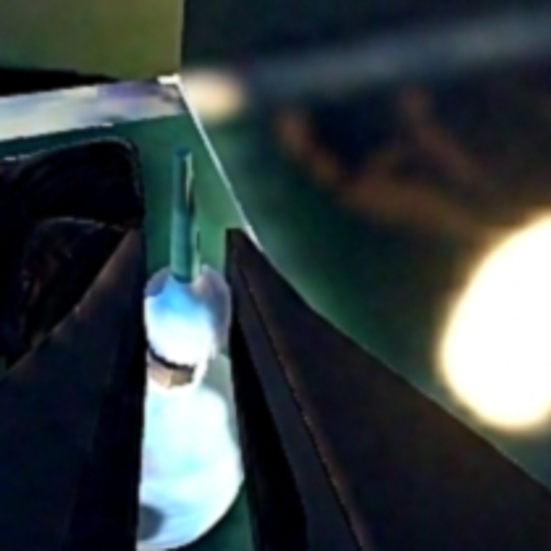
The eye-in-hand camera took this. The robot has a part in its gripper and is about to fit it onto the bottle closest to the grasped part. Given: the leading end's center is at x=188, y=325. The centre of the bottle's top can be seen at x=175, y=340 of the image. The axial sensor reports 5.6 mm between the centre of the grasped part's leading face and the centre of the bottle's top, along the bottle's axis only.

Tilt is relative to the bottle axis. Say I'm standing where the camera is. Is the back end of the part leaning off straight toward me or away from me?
Toward
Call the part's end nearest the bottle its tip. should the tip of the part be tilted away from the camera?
no
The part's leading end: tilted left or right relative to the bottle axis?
Right
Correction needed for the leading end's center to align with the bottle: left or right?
Left
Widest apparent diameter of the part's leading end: 86 px
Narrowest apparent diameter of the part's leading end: 79 px
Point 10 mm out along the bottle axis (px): x=182, y=312
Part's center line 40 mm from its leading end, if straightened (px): x=224, y=181
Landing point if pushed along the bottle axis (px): x=184, y=340
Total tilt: 9°
